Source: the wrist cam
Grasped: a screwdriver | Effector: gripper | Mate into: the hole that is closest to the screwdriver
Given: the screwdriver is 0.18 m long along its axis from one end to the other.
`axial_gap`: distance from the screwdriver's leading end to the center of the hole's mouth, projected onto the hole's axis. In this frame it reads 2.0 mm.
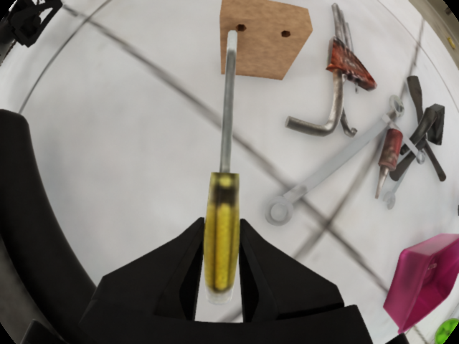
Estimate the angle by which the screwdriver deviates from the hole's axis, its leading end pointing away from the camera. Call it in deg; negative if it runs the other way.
1
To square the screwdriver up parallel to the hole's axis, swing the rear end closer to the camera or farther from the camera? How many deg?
1° farther
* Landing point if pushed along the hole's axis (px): (232, 30)
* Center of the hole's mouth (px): (241, 27)
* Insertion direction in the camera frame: [0.06, -1.00, 0.01]
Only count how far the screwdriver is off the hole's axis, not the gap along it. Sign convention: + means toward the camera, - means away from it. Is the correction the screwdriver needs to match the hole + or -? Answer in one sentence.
The correction is +.
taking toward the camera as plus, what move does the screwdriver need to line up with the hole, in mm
+4 mm
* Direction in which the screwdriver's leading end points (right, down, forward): [0.06, -1.00, 0.03]
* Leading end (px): (232, 32)
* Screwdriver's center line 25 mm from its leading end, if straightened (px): (230, 59)
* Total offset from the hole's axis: 7 mm
